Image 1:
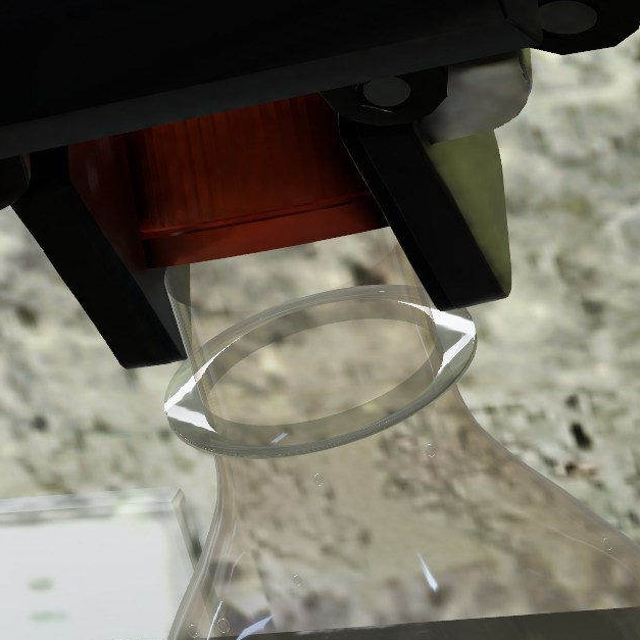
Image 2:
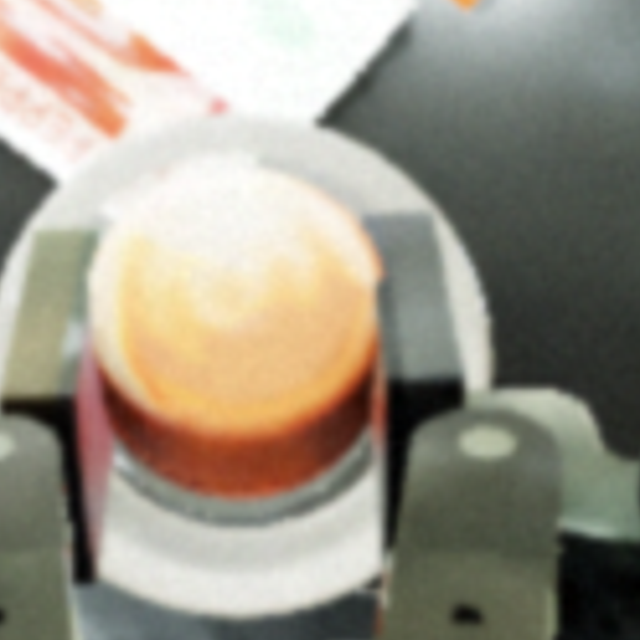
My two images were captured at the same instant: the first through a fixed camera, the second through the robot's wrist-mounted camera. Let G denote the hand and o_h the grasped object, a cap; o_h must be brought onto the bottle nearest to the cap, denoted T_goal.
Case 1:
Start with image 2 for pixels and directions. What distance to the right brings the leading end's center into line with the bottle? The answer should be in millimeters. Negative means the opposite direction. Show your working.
Leading end at (239,364), bottle at (235,368)
Gap along the axis ≈ 13.6 mm
Pushed straight on, it lands at (240,363)
Its miss has a component of 4.9 px to the right
Scale that way ≈ 9.14 px/mm
Offset = 4.9 / 9.14 = 0.5 mm
=> -0.5
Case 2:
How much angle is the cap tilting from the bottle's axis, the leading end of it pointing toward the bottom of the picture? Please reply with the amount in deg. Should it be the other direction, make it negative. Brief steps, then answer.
Leading end at (239,364)
10 mm back along its center line: (237,324)
If it were straight, that would be at (237,364)
The difference has a component of 40.1 px toward the top of the picture
At about 10.23 px/mm, that's 40.1 / 10.23 = 3.9 mm
Its tail end leans asin(3.9 / 10) = 23° that way, so its leading end points toward the bottom of the picture
=> 23
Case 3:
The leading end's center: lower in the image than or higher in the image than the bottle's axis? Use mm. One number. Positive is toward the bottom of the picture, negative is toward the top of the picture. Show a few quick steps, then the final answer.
Leading end at (239,364), bottle at (235,368)
Gap along the axis ≈ 13.6 mm
Pushed straight on, it lands at (240,363)
Its miss has a component of 5.8 px toward the top of the picture
Scale that way ≈ 9.09 px/mm
Offset = 5.8 / 9.09 = 0.6 mm
=> -0.6
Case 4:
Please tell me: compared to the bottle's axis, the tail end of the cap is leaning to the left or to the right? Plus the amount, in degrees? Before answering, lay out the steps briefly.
Leading end at (239,364)
10 mm back along its center line: (237,324)
If it were straight, that would be at (237,364)
The difference has a component of 0.8 px to the left
At about 10.29 px/mm, that's 0.8 / 10.29 = 0.1 mm
Its tail end leans asin(0.1 / 10) = 1° that way, so its leading end points to the right
=> 1° left
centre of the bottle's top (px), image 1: (317,360)
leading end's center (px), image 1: (288,240)
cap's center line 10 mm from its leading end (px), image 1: (270,143)
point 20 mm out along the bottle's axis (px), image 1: (265,189)
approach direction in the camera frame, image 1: [0.25, 0.86, 0.43]
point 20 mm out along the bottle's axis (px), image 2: (232,370)
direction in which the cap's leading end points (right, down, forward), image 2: [0.13, 0.37, 0.92]
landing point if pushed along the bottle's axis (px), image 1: (323,356)
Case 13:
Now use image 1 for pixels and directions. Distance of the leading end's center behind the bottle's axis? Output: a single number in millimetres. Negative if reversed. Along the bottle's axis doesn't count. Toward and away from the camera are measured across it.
0.4
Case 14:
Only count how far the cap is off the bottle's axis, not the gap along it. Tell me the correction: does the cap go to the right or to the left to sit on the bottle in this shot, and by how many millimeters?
To the left, 0.7 millimeters
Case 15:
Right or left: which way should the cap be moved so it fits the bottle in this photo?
left
